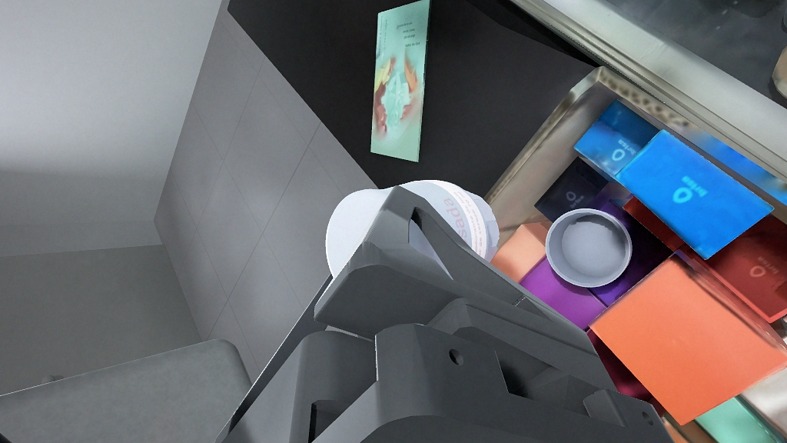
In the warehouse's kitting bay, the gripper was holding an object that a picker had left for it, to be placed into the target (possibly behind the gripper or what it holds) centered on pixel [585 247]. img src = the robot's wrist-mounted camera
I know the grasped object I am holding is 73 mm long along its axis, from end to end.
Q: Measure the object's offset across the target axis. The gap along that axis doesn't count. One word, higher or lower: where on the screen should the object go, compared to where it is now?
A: lower
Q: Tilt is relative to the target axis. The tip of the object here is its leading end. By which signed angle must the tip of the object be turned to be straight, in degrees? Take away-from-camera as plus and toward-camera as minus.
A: -2°
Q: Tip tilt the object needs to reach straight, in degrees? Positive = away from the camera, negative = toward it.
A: -2°
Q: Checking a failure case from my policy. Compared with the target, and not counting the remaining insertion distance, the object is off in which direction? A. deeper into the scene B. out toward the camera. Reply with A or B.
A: A
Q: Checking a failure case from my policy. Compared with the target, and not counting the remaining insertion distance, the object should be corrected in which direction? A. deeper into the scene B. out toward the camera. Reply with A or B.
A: B
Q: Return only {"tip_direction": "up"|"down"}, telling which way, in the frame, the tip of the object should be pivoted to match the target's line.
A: {"tip_direction": "down"}
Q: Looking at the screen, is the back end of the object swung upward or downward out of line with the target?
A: downward
